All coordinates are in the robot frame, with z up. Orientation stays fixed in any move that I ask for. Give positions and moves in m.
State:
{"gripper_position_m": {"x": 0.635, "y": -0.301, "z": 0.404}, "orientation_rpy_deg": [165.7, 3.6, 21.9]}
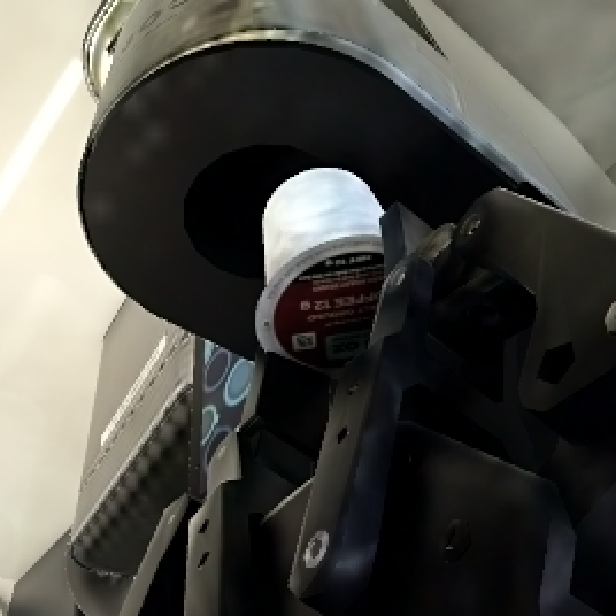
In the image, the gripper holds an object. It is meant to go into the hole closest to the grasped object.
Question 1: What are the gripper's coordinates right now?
{"x": 0.635, "y": -0.301, "z": 0.404}
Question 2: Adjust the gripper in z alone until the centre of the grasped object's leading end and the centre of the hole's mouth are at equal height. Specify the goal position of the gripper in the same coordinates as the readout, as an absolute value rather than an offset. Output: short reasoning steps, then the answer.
Now at {"x": 0.635, "y": -0.301, "z": 0.404}
Move by {"x": 0.000, "y": 0.000, "z": -0.014}
x: 0.635 + 0.000 = 0.635
y: -0.301 + 0.000 = -0.301
z: 0.404 - 0.014 = 0.390
Answer: {"x": 0.635, "y": -0.301, "z": 0.390}
